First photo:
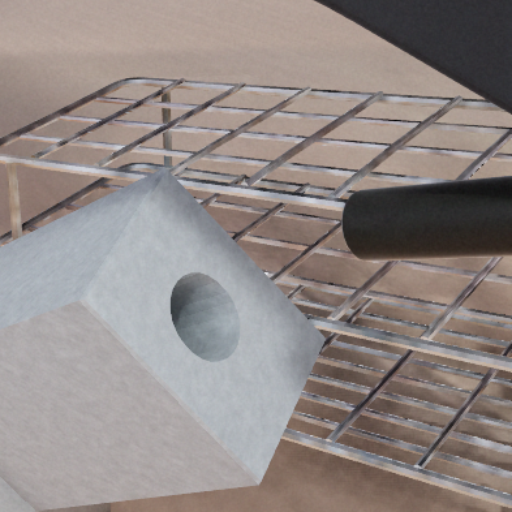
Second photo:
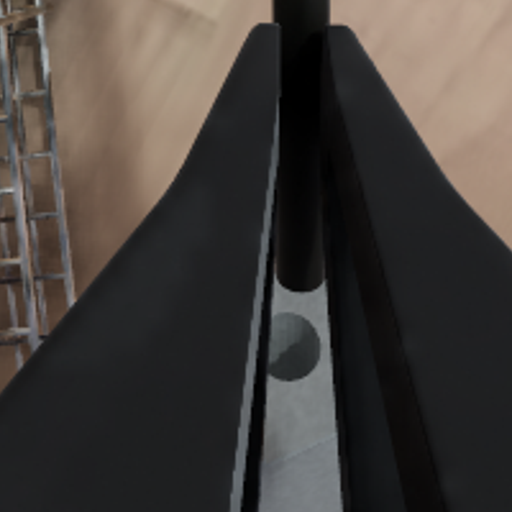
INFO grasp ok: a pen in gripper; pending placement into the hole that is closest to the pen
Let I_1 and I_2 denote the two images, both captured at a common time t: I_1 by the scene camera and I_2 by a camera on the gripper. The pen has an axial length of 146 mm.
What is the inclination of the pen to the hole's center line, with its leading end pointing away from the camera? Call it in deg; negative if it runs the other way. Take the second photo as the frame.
-14

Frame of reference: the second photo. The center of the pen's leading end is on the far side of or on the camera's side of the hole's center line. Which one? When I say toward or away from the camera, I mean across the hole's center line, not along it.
camera's side

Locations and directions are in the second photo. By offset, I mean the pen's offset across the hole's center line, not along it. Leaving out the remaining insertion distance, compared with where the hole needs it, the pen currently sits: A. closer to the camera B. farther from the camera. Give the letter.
A

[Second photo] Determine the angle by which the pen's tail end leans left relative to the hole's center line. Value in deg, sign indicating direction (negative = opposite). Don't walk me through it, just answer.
1
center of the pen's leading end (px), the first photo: (359, 226)
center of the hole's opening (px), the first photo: (205, 316)
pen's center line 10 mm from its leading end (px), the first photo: (453, 218)
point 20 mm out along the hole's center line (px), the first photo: (334, 277)
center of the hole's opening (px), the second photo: (287, 345)
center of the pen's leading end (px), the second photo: (300, 275)
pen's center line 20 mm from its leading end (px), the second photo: (301, 160)
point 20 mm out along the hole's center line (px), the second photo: (288, 275)
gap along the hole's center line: 27.1 mm
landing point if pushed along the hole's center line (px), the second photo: (298, 374)
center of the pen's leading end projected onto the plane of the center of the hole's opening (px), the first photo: (179, 287)

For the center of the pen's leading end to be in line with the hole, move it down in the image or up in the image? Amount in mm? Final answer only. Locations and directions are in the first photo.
4.5 mm down

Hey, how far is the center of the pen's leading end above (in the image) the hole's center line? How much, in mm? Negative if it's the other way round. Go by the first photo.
4.5
